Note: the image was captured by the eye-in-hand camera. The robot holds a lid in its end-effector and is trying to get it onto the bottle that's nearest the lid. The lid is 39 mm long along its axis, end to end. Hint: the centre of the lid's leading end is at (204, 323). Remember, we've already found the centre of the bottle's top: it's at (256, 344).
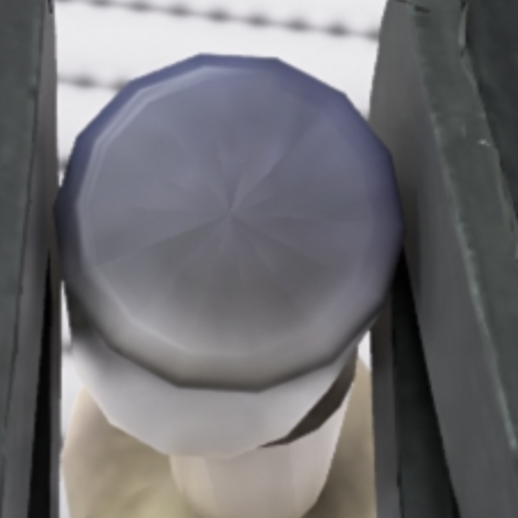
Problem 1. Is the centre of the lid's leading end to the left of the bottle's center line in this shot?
yes
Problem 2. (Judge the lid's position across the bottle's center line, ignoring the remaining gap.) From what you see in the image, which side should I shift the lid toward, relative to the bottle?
The right
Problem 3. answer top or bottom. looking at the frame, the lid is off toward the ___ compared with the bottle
top
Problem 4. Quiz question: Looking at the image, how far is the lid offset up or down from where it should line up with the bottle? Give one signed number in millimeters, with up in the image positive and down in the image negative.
+1 mm
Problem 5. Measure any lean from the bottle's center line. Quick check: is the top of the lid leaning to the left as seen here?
No.
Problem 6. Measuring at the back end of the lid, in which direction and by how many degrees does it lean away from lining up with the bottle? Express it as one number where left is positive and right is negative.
-2°
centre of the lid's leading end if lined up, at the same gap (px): (256, 336)
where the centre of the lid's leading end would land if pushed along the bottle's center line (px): (204, 331)
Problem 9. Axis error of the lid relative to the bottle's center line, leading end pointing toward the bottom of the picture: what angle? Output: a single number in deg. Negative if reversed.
-8
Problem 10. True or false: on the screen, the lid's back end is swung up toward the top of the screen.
False
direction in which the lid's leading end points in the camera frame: [0.07, 0.28, 0.96]
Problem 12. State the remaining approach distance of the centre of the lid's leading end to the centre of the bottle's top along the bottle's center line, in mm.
Can't tell exactly when looking along the axis: about 0 to 5 mm. A look from the side would help.
